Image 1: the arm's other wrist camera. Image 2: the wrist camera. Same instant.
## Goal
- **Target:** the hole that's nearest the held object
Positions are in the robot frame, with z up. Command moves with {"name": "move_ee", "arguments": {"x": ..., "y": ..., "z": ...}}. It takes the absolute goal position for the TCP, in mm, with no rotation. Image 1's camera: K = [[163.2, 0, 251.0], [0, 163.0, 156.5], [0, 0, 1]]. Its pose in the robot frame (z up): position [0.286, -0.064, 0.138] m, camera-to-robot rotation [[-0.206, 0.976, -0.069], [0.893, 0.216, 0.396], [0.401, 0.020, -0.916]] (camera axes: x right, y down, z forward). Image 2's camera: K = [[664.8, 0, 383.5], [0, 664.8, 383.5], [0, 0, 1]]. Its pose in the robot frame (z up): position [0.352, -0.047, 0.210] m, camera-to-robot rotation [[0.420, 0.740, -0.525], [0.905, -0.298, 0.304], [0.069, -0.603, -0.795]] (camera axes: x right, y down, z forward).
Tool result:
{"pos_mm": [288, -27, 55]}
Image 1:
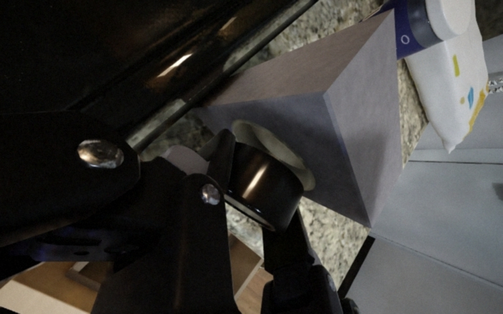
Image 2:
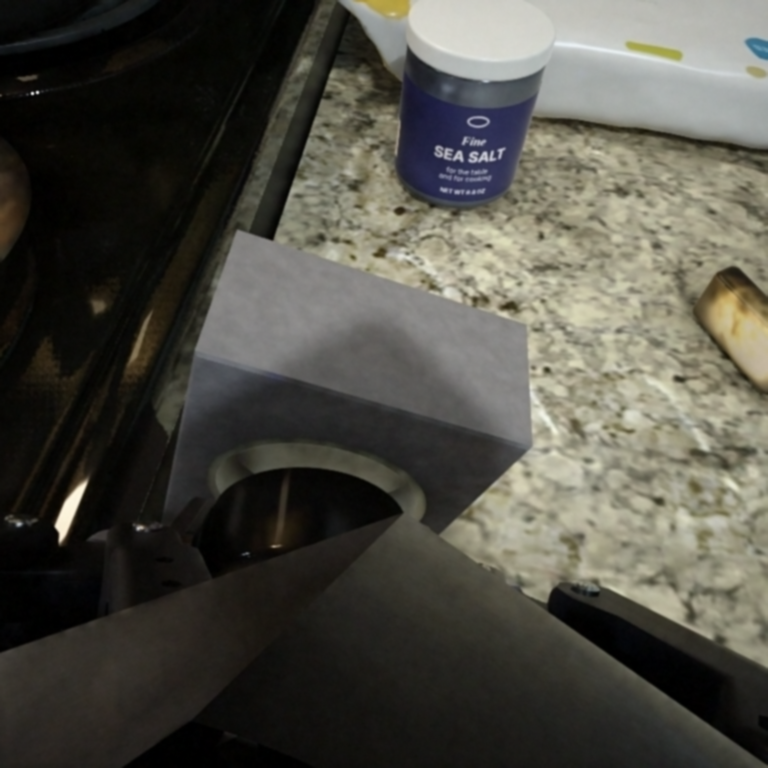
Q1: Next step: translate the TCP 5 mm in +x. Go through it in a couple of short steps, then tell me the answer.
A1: Now at [288, -27, 55]
Move by [5, 0, 0]
x: 288 + 5 = 293
y: -27 + 0 = -27
z: 55 + 0 = 55
So: {"name": "move_ee", "arguments": {"x": 293, "y": -27, "z": 55}}
